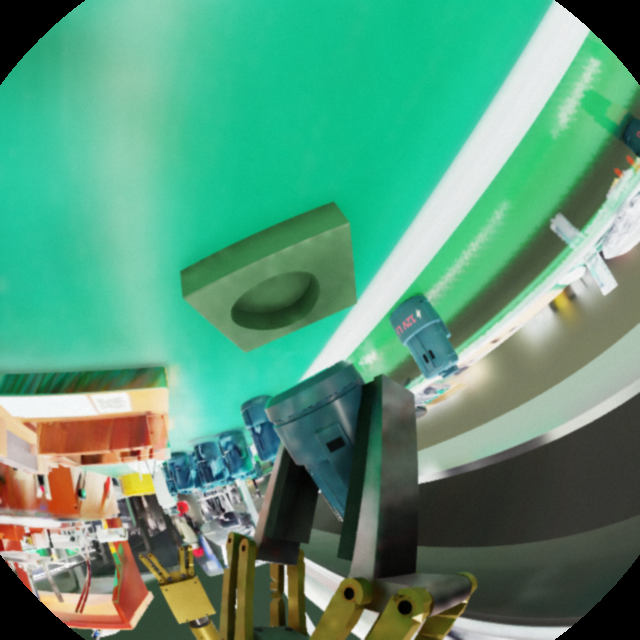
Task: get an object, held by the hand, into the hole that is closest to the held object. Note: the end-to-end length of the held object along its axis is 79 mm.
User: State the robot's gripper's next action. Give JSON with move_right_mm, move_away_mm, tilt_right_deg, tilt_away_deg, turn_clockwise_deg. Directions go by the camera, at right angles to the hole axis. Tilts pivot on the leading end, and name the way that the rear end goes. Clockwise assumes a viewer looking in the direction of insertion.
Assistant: {"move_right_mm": 0.6, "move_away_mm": -2.8, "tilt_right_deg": -6, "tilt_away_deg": -18, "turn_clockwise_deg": 0}
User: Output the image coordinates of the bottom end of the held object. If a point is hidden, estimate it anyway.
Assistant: (306, 379)
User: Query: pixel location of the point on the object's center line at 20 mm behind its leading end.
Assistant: (327, 417)
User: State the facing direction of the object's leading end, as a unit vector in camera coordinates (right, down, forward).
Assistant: [-0.48, -0.87, 0.15]
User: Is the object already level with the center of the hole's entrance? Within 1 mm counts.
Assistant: no
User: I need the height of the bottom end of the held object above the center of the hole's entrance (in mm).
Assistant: 41
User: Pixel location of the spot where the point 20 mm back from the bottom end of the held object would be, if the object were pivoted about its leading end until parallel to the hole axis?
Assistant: (323, 419)
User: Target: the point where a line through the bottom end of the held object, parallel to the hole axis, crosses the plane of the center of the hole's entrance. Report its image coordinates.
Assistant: (278, 308)
